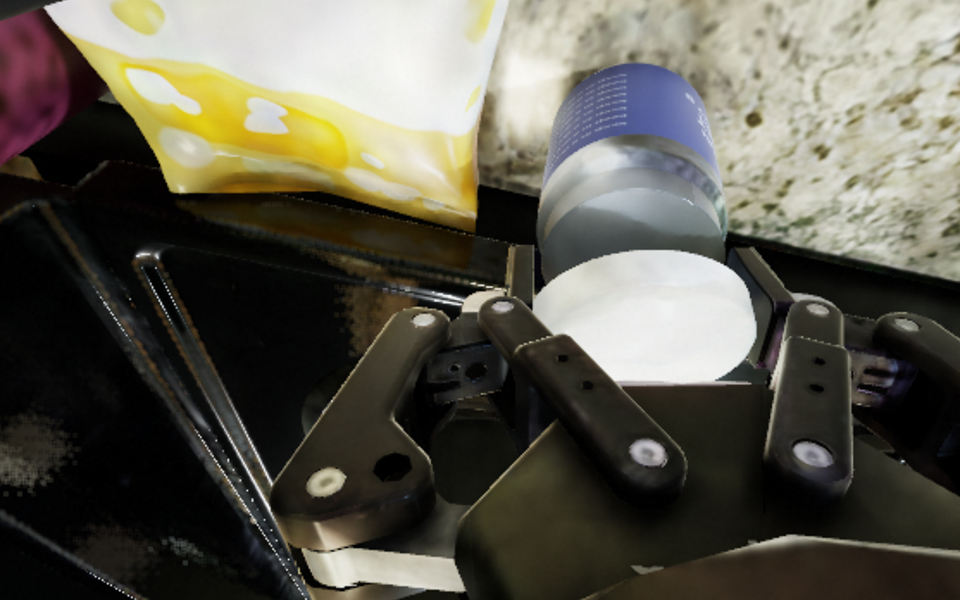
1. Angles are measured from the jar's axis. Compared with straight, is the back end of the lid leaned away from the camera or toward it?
Away from the camera
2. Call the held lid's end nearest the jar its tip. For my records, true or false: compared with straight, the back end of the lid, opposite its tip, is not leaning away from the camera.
False
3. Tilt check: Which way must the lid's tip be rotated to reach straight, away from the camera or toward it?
The tip must be rotated 9° away from the camera.
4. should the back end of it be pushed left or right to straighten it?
left
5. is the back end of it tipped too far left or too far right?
right
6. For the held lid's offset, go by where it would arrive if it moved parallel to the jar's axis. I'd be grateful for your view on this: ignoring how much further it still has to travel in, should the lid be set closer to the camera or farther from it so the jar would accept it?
closer
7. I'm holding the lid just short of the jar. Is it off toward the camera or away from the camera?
It's off away from the camera.
